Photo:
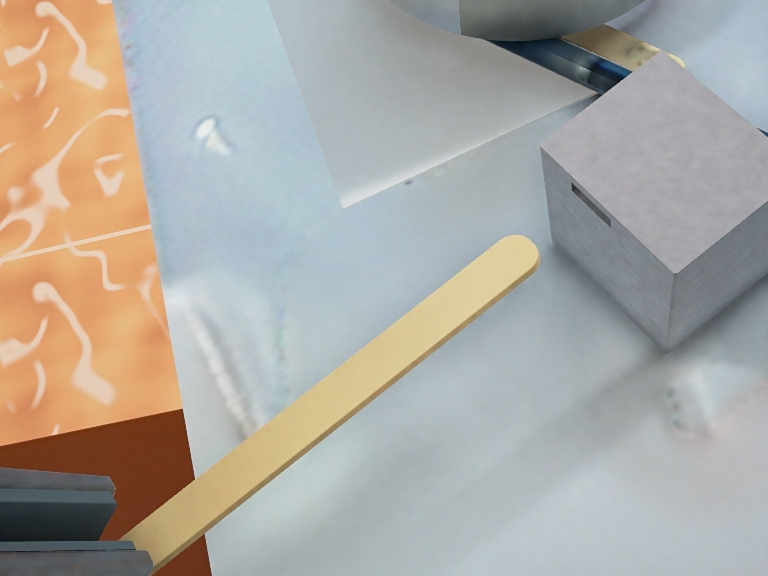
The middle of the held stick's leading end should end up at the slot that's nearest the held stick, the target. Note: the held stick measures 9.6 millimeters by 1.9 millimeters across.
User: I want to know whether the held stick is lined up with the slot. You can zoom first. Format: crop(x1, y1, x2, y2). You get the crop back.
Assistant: crop(390, 130, 660, 400)
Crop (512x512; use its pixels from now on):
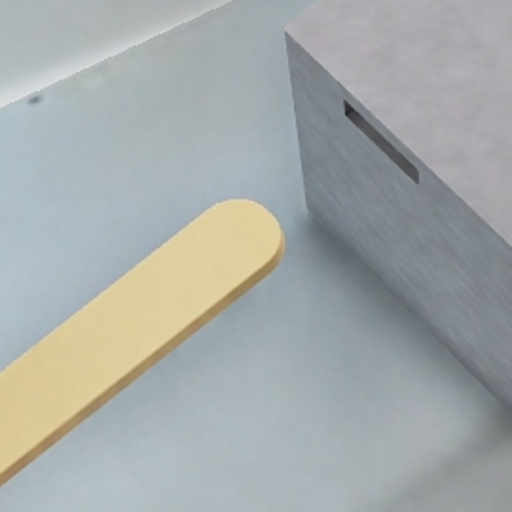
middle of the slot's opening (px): (380, 142)
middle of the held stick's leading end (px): (270, 216)
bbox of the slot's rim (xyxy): [343, 98, 418, 186]
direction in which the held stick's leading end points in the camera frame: [0.79, -0.61, 0.08]
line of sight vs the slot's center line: 73°
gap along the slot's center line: 14 mm
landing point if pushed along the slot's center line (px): (382, 128)

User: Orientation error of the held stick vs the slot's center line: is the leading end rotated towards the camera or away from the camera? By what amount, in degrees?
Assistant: towards, 1°

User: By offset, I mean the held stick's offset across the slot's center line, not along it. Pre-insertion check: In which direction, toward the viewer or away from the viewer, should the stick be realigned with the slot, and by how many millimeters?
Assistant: Away from the viewer, 3 mm

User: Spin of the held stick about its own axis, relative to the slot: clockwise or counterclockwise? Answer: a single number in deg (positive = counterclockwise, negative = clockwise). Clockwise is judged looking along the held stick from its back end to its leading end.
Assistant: 14

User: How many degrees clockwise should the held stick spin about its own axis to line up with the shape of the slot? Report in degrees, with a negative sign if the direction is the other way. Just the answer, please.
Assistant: 14

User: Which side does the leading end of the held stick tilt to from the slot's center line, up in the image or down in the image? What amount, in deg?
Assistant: 0°
